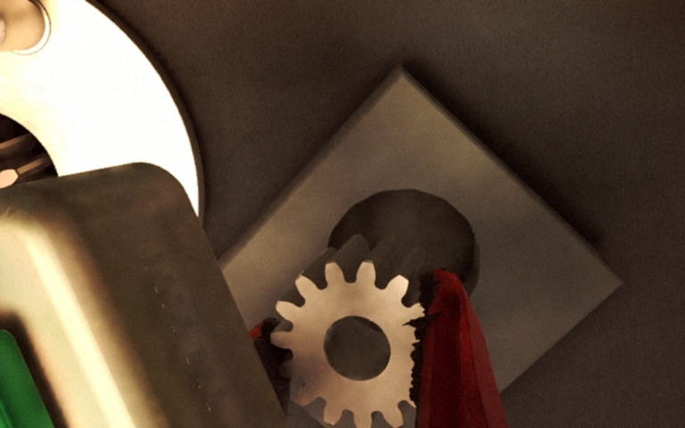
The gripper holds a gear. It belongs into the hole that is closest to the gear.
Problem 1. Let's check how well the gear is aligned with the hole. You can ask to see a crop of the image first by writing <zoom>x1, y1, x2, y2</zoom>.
<zoom>240, 118, 550, 428</zoom>
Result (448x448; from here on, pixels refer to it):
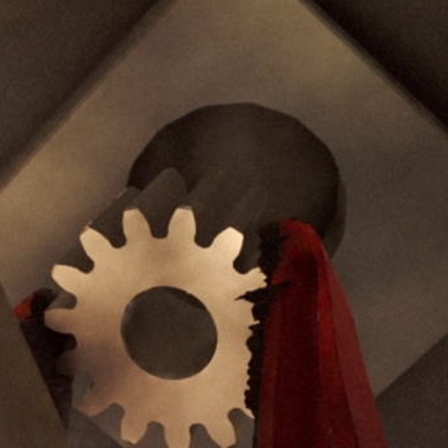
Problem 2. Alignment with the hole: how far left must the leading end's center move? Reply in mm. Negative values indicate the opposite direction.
-6.8
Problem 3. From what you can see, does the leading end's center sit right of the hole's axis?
no
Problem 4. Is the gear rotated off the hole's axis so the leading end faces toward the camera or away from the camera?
away
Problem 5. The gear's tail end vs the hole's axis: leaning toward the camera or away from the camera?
toward
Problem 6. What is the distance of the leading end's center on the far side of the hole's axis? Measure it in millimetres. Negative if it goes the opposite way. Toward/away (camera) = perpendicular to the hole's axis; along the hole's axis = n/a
+5.9
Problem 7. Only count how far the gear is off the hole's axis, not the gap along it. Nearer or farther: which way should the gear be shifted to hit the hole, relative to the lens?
Nearer
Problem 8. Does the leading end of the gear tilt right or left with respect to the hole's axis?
right
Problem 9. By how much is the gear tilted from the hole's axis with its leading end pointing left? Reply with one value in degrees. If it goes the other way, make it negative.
-12
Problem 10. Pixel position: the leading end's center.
[201, 279]
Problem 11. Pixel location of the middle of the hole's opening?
[234, 211]
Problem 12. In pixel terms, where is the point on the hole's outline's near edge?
[228, 102]
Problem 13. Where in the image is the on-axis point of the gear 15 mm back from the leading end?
[183, 309]
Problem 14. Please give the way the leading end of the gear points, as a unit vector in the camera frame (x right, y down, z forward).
[0.26, -0.21, 0.94]
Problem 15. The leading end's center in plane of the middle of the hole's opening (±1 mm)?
no
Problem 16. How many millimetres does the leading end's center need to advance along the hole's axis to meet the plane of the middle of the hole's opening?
18.8 mm
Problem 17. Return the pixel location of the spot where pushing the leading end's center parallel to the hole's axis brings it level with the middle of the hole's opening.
[201, 241]
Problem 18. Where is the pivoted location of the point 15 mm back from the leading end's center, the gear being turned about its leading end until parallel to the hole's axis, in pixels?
[202, 315]
